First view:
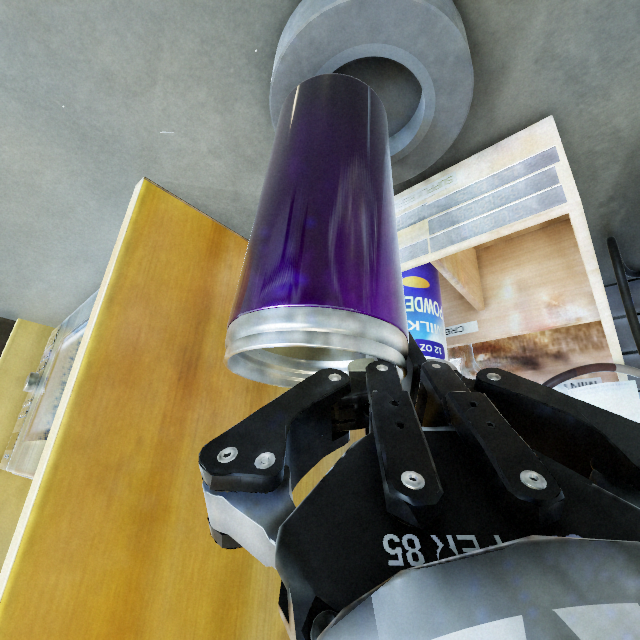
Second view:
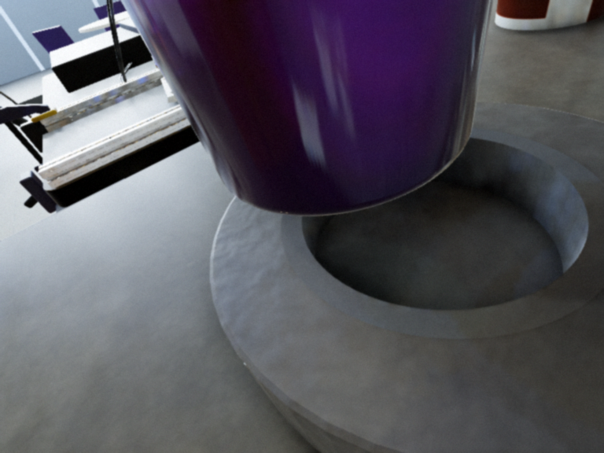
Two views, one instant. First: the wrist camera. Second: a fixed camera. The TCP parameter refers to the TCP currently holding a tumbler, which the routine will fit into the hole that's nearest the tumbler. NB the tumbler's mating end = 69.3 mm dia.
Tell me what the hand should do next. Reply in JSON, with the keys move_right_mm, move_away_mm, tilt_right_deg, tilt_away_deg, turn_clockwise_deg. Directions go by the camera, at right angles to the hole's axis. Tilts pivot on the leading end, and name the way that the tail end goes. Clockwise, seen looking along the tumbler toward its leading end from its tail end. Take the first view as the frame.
{"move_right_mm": 22.4, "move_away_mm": 8.6, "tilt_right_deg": 1, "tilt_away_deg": -1, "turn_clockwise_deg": 0}
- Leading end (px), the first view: [332, 126]
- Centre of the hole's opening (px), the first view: [367, 117]
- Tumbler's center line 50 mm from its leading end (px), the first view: [328, 187]
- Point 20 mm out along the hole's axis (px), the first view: [367, 138]
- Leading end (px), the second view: [337, 140]
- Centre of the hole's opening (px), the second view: [425, 200]
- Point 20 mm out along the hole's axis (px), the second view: [427, 138]
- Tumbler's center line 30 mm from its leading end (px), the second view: [314, 21]
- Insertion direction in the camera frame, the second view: [0.22, 0.73, 0.65]
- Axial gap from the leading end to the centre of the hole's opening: 19.7 mm
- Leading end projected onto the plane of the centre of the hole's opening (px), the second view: [346, 195]
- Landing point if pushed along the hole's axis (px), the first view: [333, 106]
